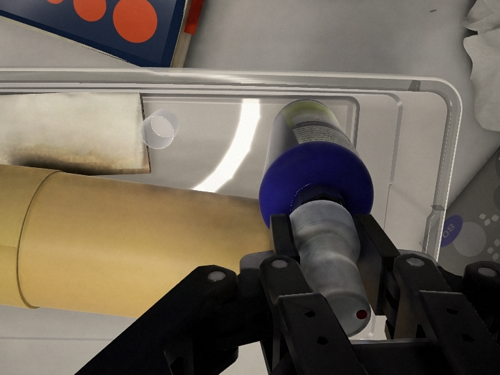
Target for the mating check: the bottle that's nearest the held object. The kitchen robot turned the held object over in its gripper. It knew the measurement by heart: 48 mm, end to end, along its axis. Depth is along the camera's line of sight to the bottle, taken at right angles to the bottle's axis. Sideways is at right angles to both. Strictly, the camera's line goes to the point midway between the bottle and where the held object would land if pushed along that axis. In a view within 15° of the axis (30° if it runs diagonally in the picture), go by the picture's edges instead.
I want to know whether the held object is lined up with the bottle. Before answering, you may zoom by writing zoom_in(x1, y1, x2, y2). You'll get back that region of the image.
zoom_in(240, 165, 450, 375)
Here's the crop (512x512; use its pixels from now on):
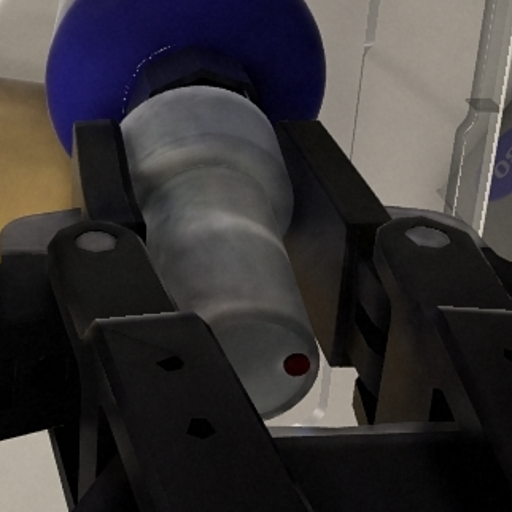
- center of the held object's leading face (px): x=191, y=160
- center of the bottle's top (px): x=203, y=133
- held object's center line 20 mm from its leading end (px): x=214, y=234
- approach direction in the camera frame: [0.00, -0.33, 0.95]
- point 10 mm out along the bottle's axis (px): x=213, y=159
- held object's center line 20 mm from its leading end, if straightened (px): x=212, y=217
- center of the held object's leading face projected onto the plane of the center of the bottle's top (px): x=189, y=154
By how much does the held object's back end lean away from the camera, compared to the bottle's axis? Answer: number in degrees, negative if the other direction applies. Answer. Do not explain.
8
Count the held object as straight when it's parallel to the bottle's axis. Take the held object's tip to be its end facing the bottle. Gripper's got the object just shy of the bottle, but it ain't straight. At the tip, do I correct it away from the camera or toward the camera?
Away
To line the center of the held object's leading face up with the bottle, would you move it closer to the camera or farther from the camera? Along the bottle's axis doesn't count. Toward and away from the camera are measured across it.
closer
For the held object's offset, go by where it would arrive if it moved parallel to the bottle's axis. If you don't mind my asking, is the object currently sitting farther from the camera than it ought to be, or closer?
farther
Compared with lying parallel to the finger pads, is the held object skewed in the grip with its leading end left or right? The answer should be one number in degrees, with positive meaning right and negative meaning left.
0
